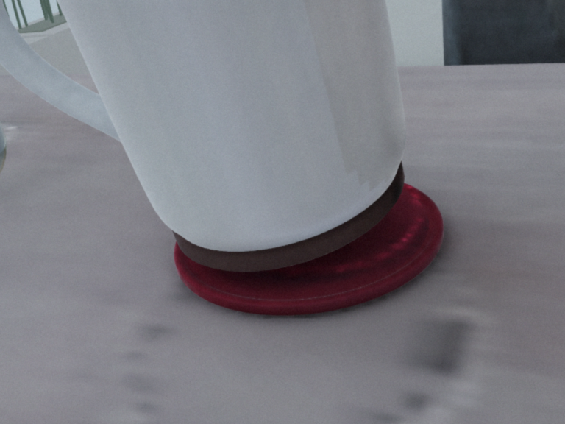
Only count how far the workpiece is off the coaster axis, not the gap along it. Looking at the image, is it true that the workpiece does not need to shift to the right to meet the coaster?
No

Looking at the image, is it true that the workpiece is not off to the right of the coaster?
Yes

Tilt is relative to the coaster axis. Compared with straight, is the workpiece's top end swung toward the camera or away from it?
The top end is swung toward the camera.

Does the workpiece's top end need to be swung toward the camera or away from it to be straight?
The top end needs to be swung away from the camera.

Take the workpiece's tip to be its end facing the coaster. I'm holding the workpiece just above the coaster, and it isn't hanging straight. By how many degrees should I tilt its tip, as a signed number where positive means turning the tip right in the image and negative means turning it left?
-8.1°
